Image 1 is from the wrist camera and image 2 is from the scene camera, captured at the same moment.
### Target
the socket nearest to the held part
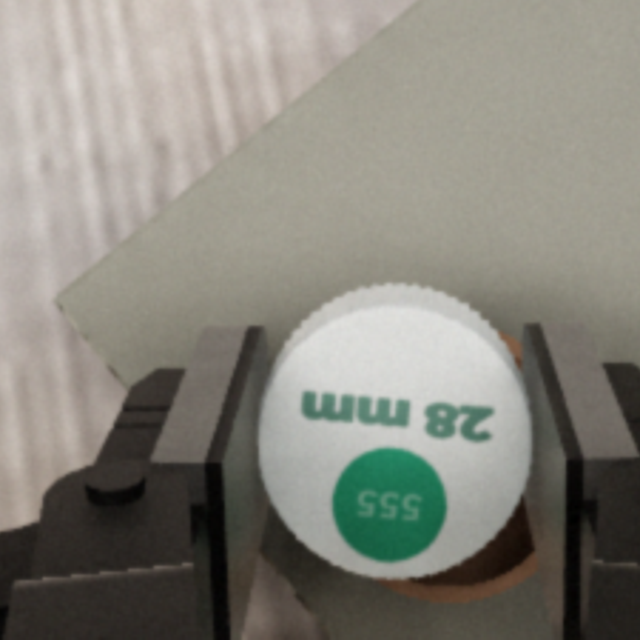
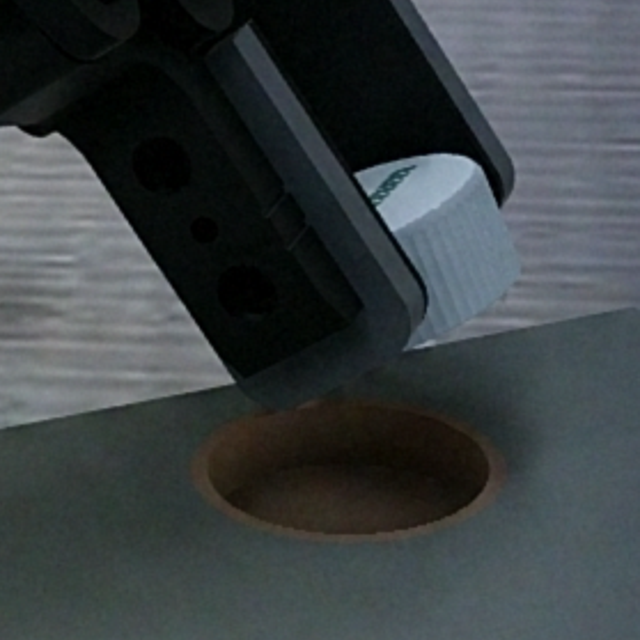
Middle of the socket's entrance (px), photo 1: (447, 456)
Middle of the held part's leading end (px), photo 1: (395, 413)
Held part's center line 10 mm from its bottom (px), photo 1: (395, 432)
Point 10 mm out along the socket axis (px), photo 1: (450, 444)
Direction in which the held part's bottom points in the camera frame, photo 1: [0.01, 0.00, 1.00]
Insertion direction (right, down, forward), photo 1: [0.01, 0.37, 0.93]
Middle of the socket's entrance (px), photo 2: (347, 467)
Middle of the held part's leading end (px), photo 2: (388, 313)
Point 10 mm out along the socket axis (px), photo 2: (348, 387)
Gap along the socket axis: 16.5 mm
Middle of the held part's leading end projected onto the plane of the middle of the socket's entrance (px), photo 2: (386, 444)
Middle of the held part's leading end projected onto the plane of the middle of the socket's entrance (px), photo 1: (395, 436)
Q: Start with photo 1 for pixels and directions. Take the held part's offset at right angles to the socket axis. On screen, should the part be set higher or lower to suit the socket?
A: lower
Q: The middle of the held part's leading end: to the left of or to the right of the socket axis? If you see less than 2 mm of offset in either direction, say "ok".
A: Left
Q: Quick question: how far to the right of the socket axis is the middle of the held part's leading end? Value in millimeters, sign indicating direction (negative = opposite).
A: -6.7
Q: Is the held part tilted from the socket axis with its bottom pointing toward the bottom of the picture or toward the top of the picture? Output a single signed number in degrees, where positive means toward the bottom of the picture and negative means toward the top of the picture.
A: -21.6
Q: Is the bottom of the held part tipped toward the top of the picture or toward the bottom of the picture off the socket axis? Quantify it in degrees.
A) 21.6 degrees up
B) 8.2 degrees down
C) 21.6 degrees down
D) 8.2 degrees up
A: A
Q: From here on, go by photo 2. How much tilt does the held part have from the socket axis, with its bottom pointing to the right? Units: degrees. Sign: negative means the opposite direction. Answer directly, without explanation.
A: 20.6
